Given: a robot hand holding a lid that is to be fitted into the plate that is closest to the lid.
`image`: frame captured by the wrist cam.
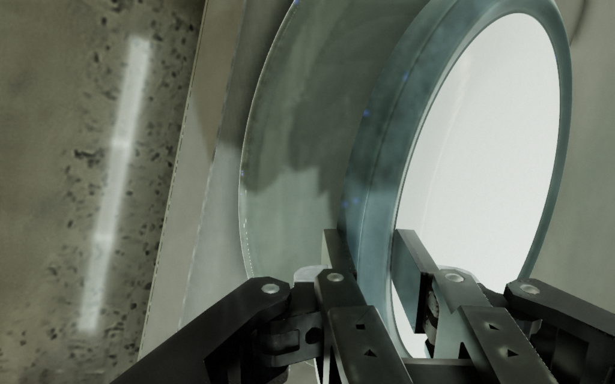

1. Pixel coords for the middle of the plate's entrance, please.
(442, 159)

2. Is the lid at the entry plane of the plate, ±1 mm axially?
no

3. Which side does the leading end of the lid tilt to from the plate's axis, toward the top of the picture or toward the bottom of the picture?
down

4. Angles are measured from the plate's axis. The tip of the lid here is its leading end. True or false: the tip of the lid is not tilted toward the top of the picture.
True

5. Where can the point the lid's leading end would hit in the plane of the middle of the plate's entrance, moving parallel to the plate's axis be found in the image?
(439, 175)

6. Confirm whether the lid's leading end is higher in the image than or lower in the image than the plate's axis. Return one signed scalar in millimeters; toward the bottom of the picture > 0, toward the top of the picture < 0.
9

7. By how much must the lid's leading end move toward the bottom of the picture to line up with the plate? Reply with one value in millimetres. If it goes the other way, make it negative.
-9

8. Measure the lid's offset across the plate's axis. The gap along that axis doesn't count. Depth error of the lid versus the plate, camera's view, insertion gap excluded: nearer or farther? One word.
farther

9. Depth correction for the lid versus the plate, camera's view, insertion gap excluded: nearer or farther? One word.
nearer

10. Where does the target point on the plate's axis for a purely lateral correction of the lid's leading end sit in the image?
(474, 168)

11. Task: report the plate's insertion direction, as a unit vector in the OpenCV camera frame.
[-0.63, -0.28, 0.72]

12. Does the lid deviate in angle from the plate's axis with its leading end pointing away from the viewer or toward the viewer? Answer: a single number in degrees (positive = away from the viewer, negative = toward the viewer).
-5

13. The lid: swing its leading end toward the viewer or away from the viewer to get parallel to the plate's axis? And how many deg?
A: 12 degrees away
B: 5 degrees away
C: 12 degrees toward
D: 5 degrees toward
B

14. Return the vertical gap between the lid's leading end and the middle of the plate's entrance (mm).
20 mm

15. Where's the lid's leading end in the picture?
(471, 185)
